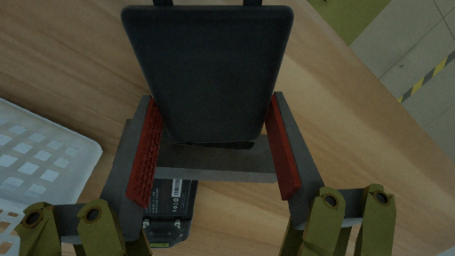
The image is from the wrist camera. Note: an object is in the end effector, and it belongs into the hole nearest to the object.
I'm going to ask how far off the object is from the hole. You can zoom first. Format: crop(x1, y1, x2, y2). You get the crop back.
crop(110, 0, 340, 230)
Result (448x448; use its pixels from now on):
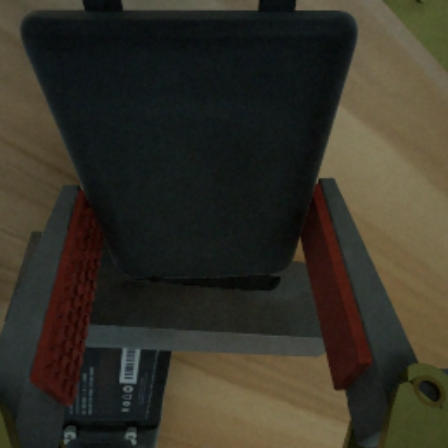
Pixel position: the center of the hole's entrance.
[204, 277]
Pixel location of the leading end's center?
[205, 272]
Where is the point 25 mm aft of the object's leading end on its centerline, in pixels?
[203, 230]
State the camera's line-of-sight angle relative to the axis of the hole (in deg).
30
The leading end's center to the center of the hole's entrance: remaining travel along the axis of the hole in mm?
10 mm
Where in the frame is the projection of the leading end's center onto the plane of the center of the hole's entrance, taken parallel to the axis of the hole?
[200, 284]
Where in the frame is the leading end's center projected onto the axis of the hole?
[210, 265]
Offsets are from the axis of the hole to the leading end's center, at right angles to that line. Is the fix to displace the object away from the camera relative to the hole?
Yes
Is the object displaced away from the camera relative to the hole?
No
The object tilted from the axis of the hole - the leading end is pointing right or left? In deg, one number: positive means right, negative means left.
15
